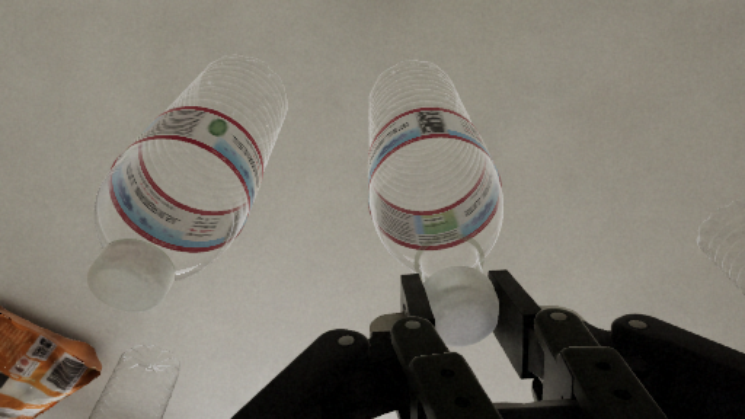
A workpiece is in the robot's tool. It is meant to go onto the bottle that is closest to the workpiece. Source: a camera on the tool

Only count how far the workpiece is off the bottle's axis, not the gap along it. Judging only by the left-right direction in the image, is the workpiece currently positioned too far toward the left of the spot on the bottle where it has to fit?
Yes
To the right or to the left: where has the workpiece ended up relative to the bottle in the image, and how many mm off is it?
To the left, 0.9 mm
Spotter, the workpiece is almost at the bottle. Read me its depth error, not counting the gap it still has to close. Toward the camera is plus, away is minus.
-2.0 mm
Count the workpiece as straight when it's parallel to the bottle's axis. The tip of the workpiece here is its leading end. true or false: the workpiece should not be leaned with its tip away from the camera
true
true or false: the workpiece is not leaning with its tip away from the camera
false
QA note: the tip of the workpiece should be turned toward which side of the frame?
Right
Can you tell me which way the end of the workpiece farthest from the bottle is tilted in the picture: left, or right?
Right
